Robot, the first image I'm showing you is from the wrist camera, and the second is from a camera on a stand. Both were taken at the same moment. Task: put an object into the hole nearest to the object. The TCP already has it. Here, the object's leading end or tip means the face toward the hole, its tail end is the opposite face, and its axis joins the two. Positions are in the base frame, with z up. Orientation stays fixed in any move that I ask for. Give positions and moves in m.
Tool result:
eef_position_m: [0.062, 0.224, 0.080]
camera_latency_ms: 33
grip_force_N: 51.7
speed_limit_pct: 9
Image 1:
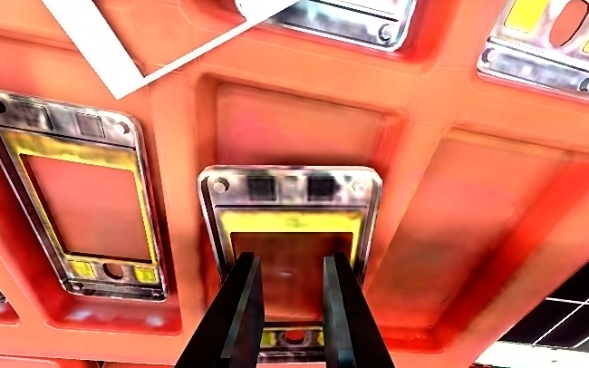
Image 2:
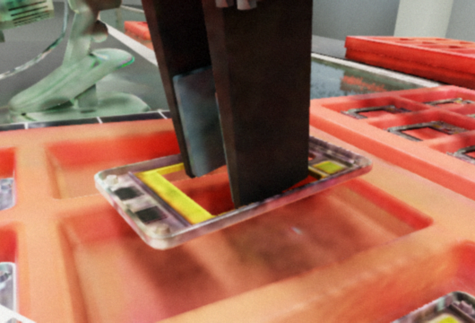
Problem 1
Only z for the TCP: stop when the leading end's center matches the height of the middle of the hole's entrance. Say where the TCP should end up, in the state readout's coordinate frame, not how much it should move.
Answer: [0.062, 0.224, 0.065]

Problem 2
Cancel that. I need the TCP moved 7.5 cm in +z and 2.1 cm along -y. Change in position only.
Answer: [0.000, -0.021, 0.075]
